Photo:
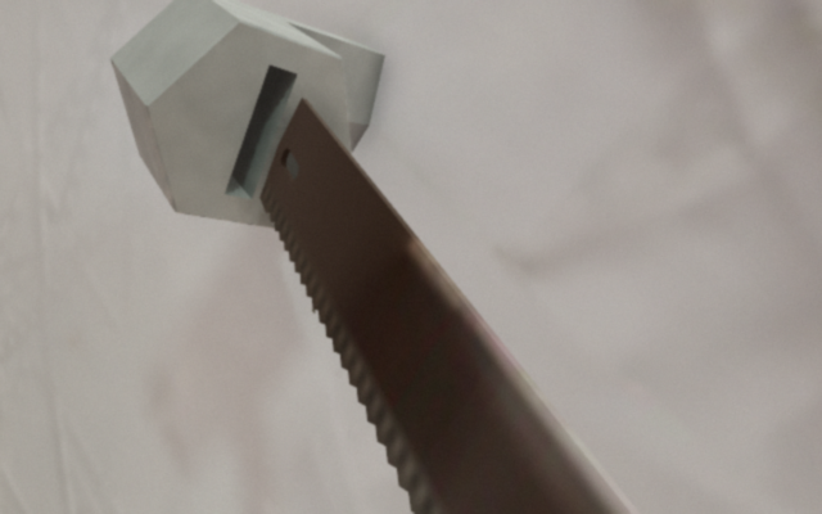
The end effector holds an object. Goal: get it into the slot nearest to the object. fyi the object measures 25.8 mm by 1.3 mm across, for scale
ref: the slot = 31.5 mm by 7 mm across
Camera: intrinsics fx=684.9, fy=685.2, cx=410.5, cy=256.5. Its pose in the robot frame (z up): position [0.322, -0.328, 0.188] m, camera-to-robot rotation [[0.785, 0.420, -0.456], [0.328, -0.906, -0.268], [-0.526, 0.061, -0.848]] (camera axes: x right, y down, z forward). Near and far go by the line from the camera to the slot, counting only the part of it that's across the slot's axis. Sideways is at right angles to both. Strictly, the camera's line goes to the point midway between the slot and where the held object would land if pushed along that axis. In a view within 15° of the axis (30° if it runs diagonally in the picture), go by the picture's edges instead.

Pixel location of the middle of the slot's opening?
[260, 135]
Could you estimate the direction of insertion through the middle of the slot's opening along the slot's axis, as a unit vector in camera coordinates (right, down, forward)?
[-0.52, -0.49, 0.70]
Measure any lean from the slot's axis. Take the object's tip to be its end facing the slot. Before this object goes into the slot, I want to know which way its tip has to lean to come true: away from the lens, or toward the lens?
Toward the lens
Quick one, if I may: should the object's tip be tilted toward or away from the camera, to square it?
Toward
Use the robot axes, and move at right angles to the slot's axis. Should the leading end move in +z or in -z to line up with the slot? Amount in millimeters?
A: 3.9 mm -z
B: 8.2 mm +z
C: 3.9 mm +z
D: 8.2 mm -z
C
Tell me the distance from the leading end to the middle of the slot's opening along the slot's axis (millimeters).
3.1 mm
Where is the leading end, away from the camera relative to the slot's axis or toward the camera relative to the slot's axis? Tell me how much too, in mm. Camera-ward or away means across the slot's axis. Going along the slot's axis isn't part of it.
away, 3.9 mm
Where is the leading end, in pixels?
[280, 146]
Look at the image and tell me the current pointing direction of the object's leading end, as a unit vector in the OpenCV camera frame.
[-0.39, -0.51, 0.77]
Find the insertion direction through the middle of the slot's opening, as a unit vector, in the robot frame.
[-0.93, 0.08, -0.35]
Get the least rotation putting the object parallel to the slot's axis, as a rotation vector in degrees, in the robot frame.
[0, 8, 3]
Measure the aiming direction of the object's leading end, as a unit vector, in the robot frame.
[-0.87, 0.13, -0.48]
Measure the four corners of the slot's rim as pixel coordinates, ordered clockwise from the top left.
[269, 64], [297, 74], [251, 199], [224, 194]
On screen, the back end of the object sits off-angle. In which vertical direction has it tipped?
Down
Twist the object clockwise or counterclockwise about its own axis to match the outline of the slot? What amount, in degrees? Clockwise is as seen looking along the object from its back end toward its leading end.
counterclockwise, 1 deg
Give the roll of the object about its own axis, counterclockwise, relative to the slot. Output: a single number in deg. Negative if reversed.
-1
